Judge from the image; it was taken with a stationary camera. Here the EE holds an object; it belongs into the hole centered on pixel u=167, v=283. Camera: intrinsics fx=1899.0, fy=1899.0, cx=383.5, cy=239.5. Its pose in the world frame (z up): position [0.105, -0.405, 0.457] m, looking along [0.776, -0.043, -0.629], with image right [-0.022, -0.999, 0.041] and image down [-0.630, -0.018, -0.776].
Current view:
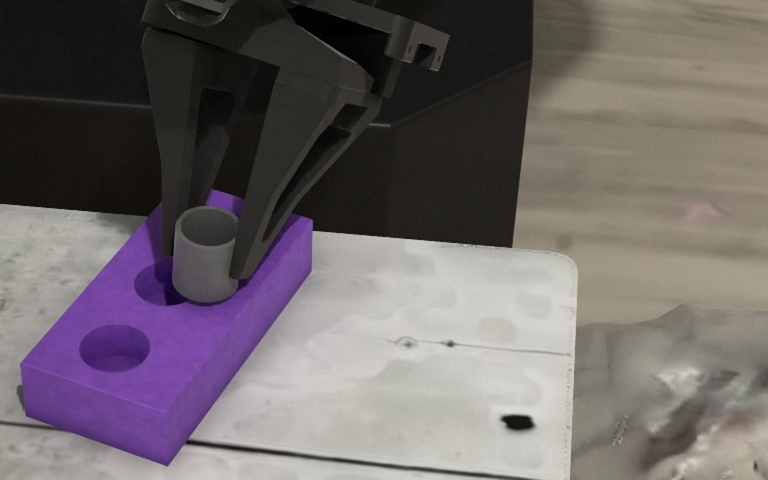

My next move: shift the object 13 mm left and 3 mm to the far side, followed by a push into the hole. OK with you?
No. Swing the object's top 4° left, pivoting on its leading end. Then make that move, and guide it straight in.
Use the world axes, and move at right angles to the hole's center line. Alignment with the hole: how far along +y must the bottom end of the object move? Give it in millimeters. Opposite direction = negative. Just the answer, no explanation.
13
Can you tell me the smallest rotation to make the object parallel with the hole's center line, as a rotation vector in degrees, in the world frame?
[-4, 1, 0]
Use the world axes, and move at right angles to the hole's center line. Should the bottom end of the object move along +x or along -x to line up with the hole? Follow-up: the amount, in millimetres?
+x, 2 mm
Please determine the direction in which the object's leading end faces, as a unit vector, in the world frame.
[0.02, 0.08, -1.00]
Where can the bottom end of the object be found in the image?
[205, 280]
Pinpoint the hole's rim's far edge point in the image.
[167, 261]
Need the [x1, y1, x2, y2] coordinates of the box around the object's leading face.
[172, 258, 238, 302]
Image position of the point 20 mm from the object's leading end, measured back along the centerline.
[208, 236]
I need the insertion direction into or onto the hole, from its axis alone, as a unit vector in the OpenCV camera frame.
[-0.04, 0.78, 0.63]
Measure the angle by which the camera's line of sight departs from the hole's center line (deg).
50°
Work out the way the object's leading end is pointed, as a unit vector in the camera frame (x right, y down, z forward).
[-0.12, 0.76, 0.64]
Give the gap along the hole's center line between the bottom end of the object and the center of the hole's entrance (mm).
3 mm
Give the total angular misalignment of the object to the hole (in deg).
5°
